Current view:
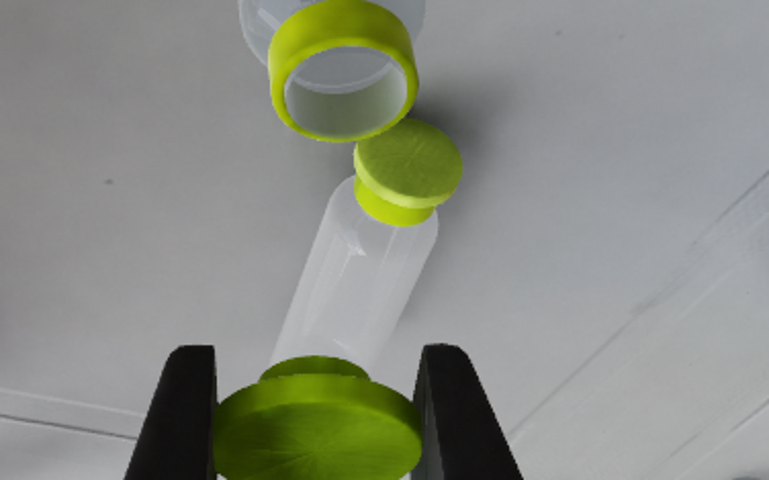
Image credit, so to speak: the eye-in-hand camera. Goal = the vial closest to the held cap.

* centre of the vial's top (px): [346, 93]
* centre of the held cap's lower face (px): [314, 383]
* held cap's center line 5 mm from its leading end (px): [315, 437]
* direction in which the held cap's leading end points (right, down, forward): [-0.05, -0.78, 0.62]
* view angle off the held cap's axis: 61°

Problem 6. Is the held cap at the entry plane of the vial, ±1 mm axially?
no
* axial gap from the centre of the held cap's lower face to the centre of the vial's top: 29 mm
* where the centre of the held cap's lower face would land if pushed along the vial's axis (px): [286, 136]

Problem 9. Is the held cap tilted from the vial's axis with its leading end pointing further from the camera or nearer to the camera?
nearer

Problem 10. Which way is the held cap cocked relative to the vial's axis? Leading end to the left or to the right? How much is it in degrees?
right, 6°

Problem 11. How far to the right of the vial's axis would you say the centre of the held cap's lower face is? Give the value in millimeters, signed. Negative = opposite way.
-6

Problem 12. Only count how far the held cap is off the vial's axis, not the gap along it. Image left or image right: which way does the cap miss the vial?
Image left

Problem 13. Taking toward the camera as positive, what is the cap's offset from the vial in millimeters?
-5 mm
